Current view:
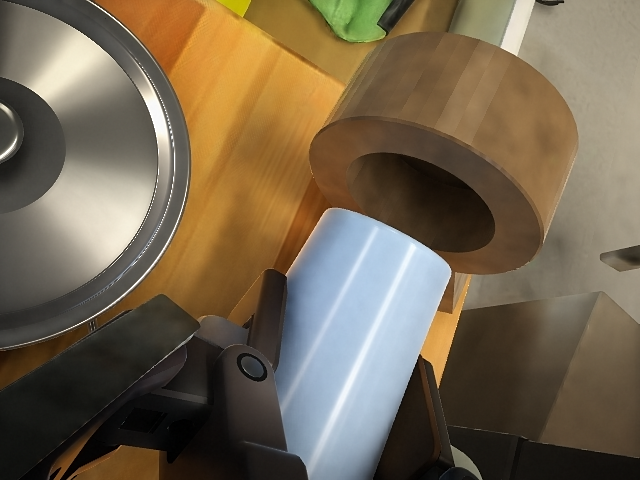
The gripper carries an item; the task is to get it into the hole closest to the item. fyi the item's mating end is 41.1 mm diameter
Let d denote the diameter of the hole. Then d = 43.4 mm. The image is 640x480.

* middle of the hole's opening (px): [417, 206]
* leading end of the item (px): [388, 239]
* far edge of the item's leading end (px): [384, 249]
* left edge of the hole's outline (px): [346, 171]
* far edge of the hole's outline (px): [400, 237]
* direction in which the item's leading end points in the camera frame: [0.46, -0.88, 0.12]
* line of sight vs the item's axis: 80 deg
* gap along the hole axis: 11 mm
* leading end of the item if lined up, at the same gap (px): [400, 239]
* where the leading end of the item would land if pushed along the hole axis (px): [405, 207]
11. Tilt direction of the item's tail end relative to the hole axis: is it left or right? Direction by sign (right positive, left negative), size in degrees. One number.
0
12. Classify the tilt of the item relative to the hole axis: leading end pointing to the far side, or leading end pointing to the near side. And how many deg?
16 deg to the near side
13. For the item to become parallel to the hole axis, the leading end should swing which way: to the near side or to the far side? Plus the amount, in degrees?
16 deg to the far side
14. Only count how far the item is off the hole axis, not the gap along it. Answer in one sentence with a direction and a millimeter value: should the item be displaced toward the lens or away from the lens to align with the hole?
It should be displaced 3 mm toward the lens.
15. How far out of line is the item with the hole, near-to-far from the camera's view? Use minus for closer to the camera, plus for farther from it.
+3 mm
